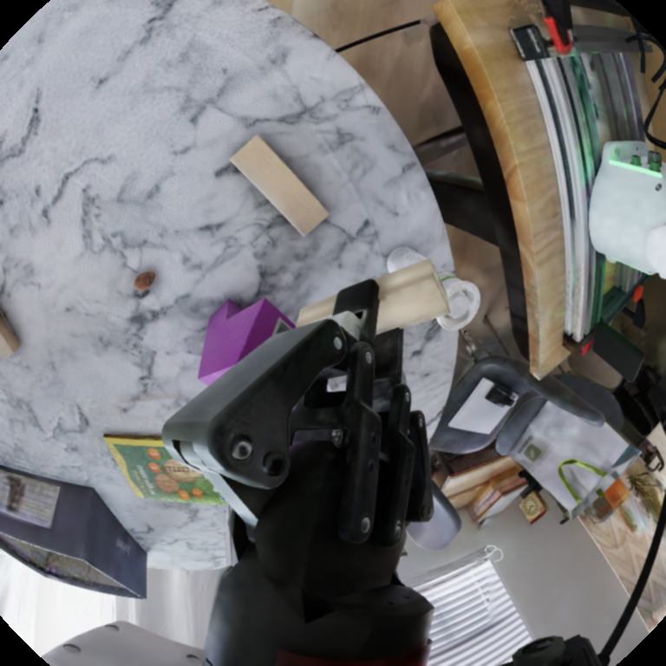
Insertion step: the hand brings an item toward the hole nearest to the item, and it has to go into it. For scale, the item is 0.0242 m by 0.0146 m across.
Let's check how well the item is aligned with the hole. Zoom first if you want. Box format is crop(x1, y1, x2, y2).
crop(210, 230, 470, 490)
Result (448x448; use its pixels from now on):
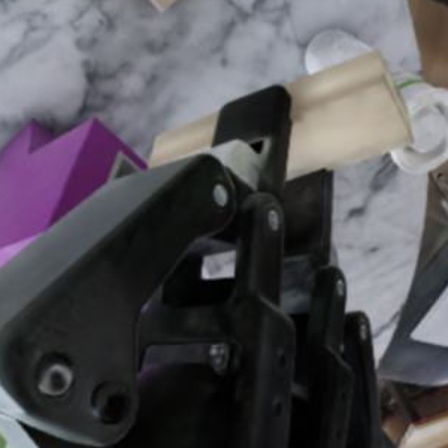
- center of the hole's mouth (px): [142, 201]
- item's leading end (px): [173, 175]
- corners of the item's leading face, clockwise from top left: [155, 135], [198, 179], [192, 213], [146, 170]
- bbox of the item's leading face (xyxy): [146, 135, 198, 213]
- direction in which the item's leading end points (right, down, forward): [-0.83, 0.28, 0.49]
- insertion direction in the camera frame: [-0.78, 0.29, 0.55]
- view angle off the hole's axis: 48.5°
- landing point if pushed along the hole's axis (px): [133, 190]
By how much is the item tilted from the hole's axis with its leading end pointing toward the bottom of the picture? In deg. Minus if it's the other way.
-1.4
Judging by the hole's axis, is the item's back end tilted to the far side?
yes
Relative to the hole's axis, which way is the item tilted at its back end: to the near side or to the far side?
far side
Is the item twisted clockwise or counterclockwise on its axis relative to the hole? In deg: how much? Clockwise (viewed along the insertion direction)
2.2° counterclockwise
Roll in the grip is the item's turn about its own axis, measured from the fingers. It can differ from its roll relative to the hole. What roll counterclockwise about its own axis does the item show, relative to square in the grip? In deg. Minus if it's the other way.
-1.0
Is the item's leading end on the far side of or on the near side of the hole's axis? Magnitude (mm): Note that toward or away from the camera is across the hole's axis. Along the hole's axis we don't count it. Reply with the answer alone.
2.5 mm to the near side
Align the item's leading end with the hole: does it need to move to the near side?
no
